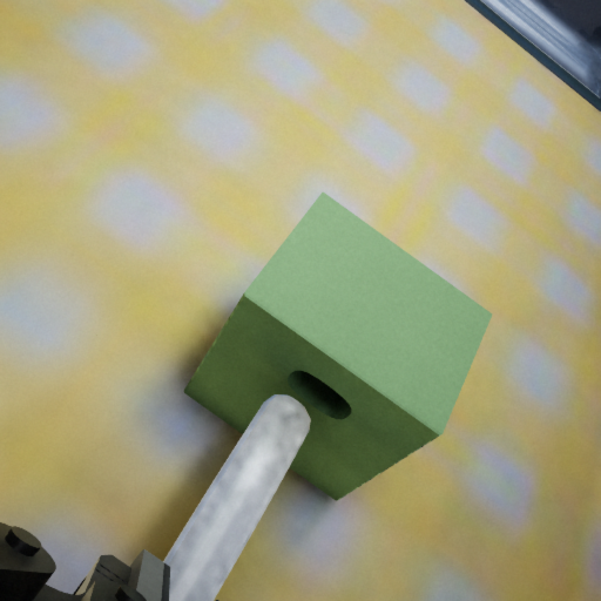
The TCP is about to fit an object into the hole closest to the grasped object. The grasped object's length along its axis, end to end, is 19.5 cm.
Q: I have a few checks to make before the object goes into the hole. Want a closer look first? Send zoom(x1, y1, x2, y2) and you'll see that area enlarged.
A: zoom(170, 300, 430, 560)
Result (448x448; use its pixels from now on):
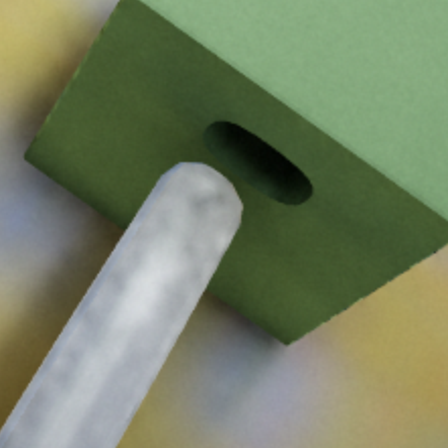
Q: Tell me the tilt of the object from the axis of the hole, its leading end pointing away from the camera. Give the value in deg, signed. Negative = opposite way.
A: -1
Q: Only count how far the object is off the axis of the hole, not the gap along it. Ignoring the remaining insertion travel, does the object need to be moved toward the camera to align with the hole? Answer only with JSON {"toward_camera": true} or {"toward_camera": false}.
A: {"toward_camera": true}
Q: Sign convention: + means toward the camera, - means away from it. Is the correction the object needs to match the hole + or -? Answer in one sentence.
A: The correction is +.
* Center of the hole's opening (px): (257, 163)
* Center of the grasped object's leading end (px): (217, 174)
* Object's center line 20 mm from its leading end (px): (152, 275)
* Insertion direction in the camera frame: [0.45, -0.65, 0.62]
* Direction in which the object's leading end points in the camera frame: [0.47, -0.65, 0.61]
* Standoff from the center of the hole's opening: 3.3 mm
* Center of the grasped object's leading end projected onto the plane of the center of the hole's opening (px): (226, 158)
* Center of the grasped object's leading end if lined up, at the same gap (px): (247, 179)
